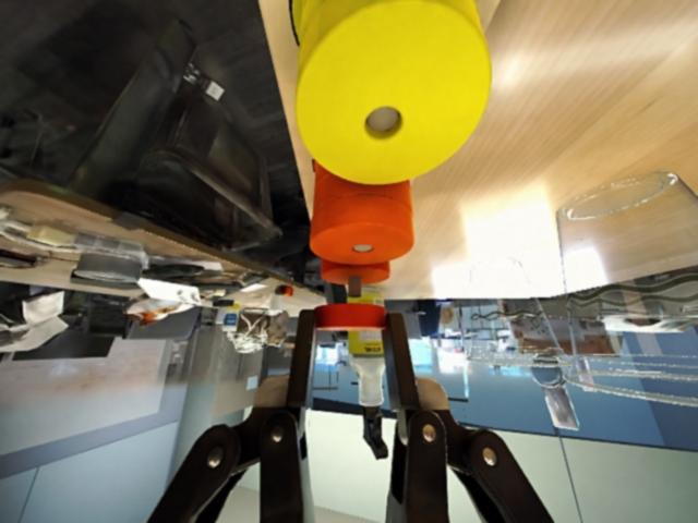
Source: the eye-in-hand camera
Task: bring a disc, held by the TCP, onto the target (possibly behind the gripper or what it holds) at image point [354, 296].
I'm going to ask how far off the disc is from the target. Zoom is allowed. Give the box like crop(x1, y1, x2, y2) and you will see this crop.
crop(310, 240, 420, 350)
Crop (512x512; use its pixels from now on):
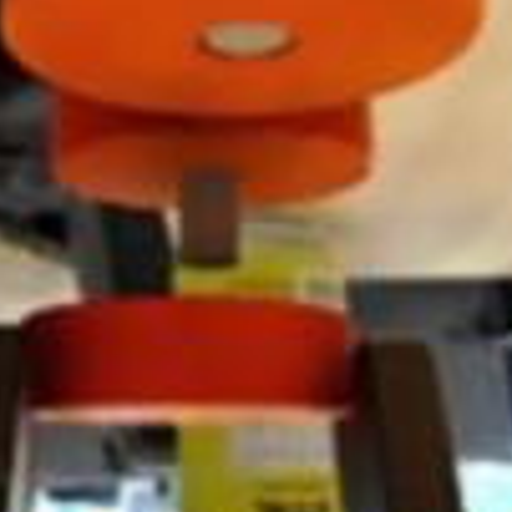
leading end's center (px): (186, 320)
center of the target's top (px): (209, 266)
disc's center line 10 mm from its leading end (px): (186, 413)
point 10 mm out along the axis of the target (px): (211, 358)
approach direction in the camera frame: [-0.01, -0.95, 0.32]
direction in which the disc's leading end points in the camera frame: [0.00, -0.94, 0.33]
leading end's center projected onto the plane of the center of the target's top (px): (186, 270)

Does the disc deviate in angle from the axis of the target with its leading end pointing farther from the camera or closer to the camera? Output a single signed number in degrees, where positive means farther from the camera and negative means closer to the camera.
1

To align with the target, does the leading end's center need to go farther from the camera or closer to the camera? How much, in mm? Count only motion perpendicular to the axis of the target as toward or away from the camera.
Can't tell exactly from this view: somewhere between 13 mm closer and 1 mm farther. A closer look or another angle would help.
